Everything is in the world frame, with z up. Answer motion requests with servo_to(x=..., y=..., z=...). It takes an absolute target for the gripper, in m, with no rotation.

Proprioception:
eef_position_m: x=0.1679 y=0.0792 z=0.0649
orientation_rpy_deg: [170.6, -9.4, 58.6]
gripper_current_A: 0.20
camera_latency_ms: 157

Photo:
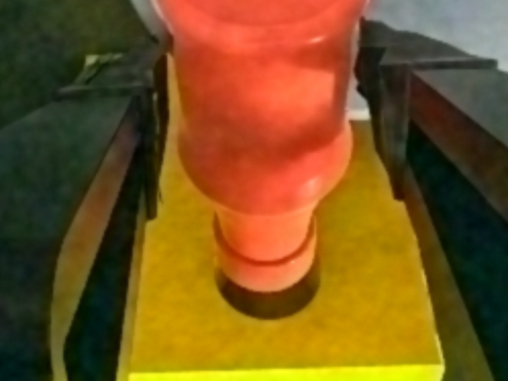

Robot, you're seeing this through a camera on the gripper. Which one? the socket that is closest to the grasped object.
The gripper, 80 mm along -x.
servo_to(x=0.0879, y=0.0792, z=0.0649)
